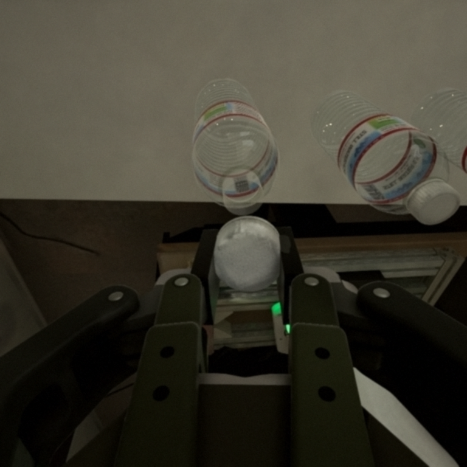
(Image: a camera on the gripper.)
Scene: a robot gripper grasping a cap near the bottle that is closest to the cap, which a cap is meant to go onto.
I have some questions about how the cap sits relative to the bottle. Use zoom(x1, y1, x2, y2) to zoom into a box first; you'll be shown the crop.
zoom(120, 120, 380, 380)
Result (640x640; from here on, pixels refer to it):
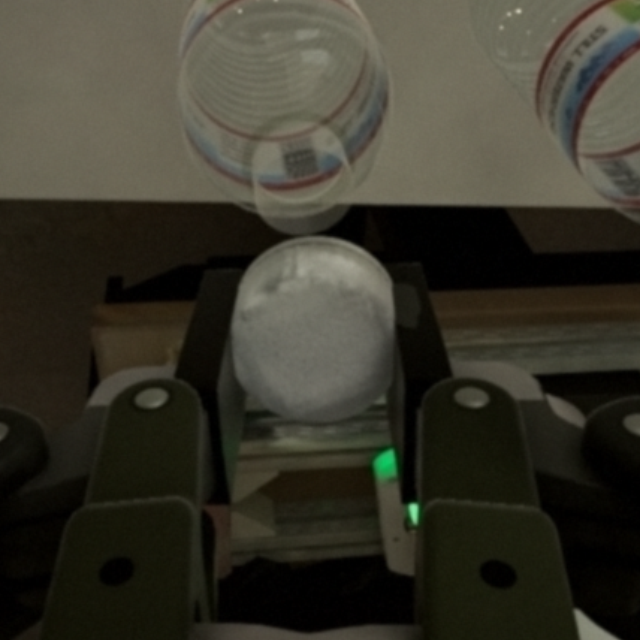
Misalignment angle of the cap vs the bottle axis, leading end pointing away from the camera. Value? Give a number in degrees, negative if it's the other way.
14
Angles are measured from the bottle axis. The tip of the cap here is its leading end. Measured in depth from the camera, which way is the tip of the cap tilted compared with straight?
Away from the camera
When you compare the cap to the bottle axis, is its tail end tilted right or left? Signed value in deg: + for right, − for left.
-7
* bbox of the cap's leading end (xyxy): [236, 236, 397, 377]
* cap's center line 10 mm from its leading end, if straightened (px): (323, 350)
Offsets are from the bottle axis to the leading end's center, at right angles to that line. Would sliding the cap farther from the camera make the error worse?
No
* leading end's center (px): (316, 310)
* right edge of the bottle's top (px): (355, 154)
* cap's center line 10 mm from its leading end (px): (314, 340)
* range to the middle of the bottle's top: 18.8 cm
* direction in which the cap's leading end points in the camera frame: [0.07, -0.44, 0.89]
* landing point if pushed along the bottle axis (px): (281, 133)
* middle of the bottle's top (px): (298, 166)
